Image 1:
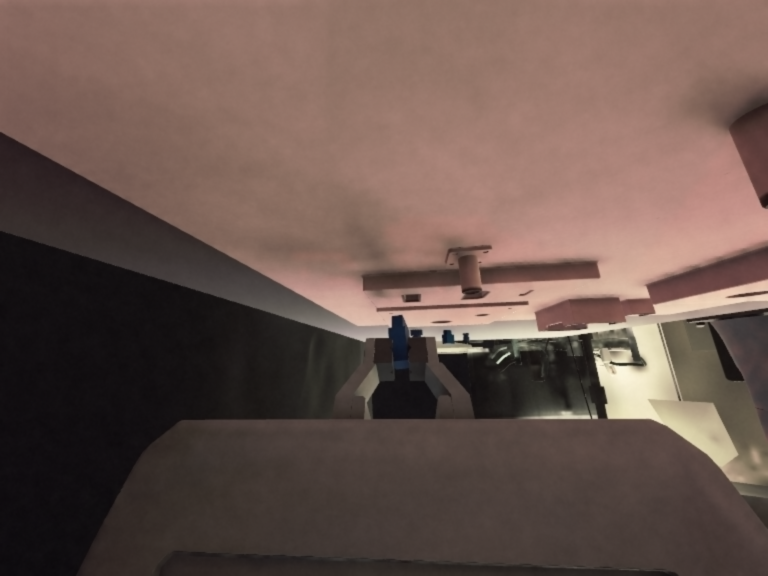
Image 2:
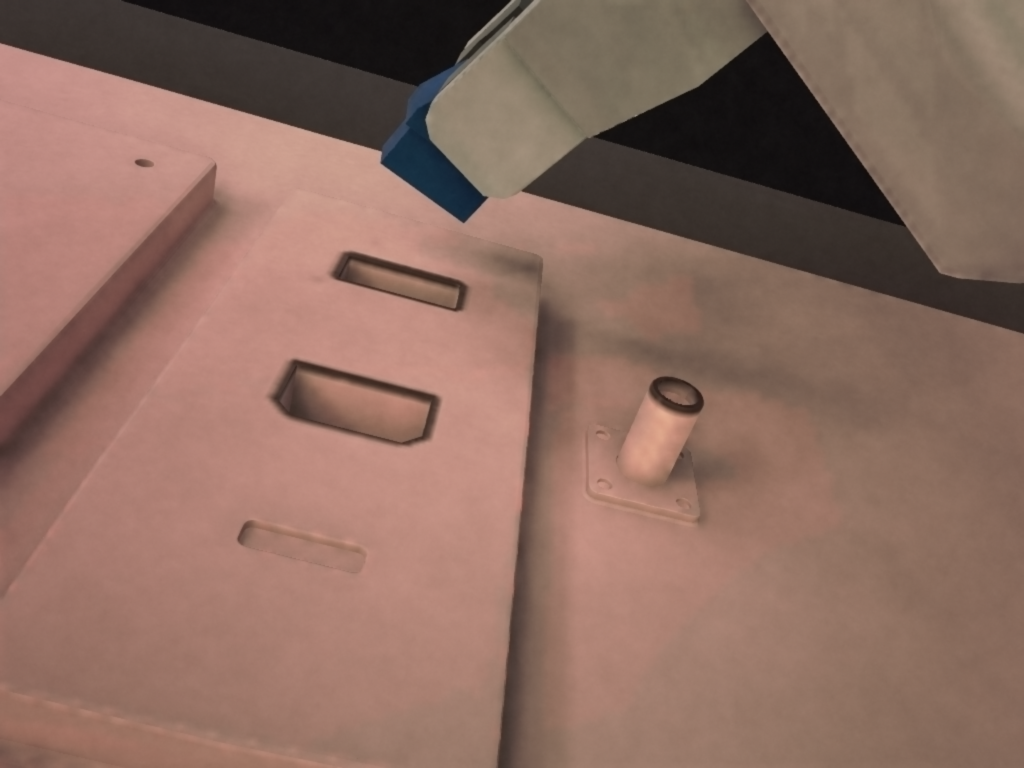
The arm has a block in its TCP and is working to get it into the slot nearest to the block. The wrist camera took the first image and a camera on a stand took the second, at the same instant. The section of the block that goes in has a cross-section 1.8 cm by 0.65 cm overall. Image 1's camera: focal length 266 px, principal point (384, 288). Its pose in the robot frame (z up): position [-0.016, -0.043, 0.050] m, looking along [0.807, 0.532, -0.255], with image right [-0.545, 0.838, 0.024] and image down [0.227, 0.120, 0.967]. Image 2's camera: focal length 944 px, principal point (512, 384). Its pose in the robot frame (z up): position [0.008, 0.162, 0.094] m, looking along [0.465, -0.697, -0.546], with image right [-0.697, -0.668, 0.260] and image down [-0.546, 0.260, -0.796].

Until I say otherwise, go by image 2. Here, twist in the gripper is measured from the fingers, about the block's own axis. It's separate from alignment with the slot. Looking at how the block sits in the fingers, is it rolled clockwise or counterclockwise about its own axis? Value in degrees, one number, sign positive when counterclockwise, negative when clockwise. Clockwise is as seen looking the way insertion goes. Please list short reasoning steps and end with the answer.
Across its leading end, its midline runs from (381, 154) to (464, 214)
Square in the fingers, that would run from (382, 150) to (463, 219)
So it's rolled about 12° counterclockwise
So: 12

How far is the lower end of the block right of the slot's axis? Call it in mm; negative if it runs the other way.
0.0

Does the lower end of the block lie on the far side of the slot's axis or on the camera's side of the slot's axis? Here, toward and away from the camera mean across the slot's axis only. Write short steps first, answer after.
Image 2: leading end at (423, 185), slot at (401, 281)
Image 1: leading end at (400, 323), slot at (411, 298)
Let g be the gap along the axis, d the offset away from image 2's camera, and s the offset to the right in image 2
s ≈ 0.0 mm
In image 2 it looks 16.5 mm out along the axis: 0.88 g + 0.48 d = 16.5
In image 1 it looks -7.3 mm across the axis (right is positive): -1.0 d - 0.06 s = -7.3
Solving: g = 14.8 mm, d = 7.3 mm
So: far side

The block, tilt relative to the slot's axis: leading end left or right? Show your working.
Leading end at (423, 185)
10 mm back along its center line: (461, 143)
If it were straight, that would be at (436, 129)
The difference has a component of 27.4 px right
At about 6.17 px/mm, that's 27.4 / 6.17 = 4.4 mm
Its back end leans asin(4.4 / 10) = 26° that way, so its leading end points left
So: left

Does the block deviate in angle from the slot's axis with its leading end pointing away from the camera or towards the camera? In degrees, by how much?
away, 3°

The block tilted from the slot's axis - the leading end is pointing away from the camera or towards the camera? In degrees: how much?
away, 3°

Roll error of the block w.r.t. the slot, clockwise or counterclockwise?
counterclockwise

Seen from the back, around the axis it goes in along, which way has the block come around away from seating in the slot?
Counterclockwise
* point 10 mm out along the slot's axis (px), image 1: (412, 315)
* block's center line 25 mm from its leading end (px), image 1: (401, 363)
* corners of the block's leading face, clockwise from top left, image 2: (381, 145), (463, 205), (464, 224), (380, 163)
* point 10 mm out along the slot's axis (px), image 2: (413, 229)
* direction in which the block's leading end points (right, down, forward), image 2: [-0.66, 0.59, 0.46]
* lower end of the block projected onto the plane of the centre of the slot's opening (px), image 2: (406, 261)
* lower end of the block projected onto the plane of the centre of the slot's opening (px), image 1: (399, 299)
